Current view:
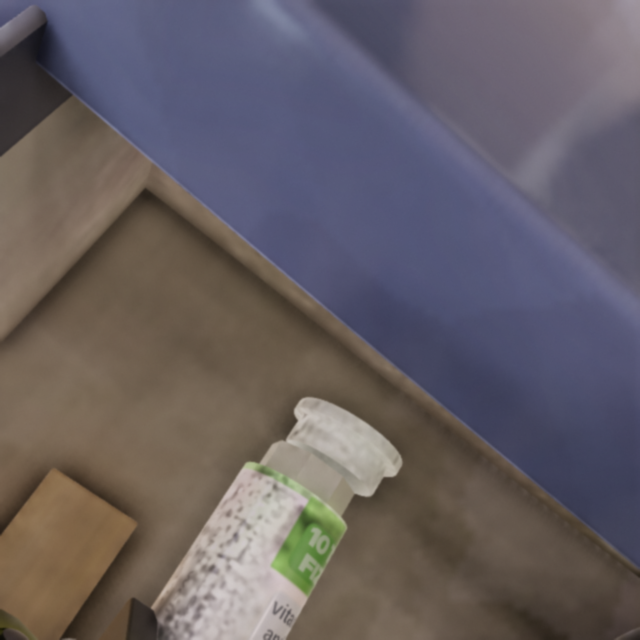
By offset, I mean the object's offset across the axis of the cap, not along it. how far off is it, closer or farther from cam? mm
closer, 20 mm
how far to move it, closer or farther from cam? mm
farther, 20 mm
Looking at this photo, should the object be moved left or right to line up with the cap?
It should be moved right.
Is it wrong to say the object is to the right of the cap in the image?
Yes
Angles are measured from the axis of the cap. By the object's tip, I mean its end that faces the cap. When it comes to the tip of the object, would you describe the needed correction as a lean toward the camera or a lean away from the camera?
Toward
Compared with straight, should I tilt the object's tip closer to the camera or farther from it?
Closer to the camera.
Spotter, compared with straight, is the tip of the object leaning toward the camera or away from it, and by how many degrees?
Away from the camera, 3°
